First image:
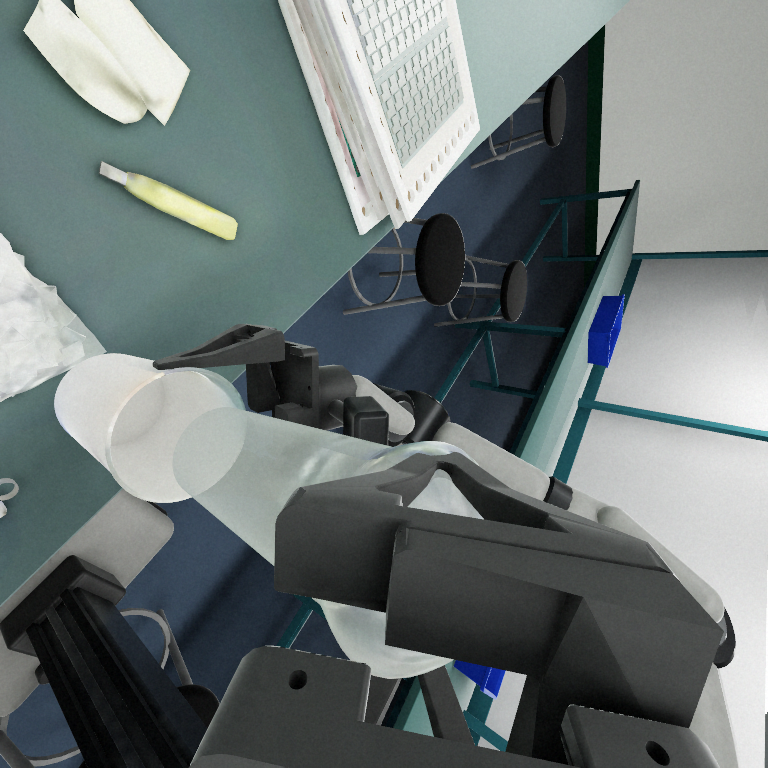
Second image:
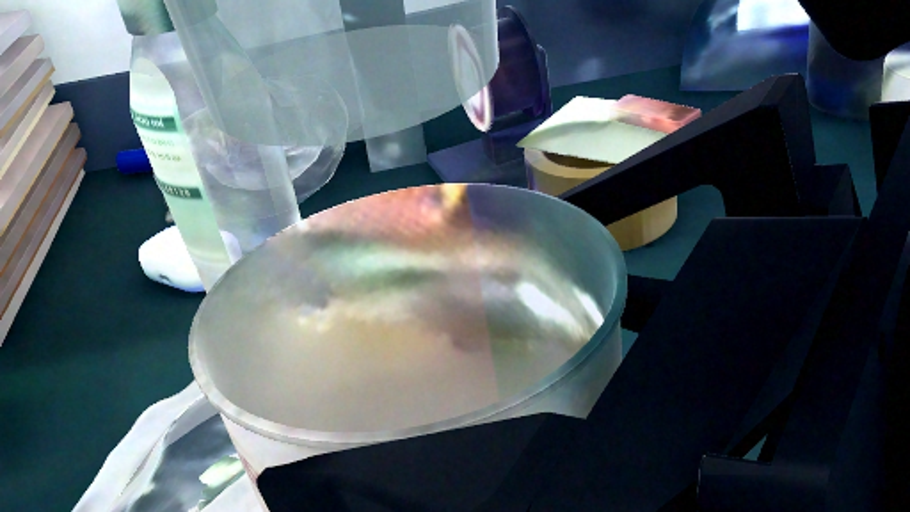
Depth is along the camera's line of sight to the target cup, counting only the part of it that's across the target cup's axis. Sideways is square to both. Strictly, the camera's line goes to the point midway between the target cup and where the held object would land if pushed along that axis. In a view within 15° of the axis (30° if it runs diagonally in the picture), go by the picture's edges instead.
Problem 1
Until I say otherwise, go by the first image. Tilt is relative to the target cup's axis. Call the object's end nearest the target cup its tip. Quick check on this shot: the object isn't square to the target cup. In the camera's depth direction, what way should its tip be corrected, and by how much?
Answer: Away from the camera, 1.8°
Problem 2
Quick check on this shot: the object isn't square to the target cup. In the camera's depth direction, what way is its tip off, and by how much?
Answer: Toward the camera, 1.8°
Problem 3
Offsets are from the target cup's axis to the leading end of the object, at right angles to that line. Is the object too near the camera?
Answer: Yes
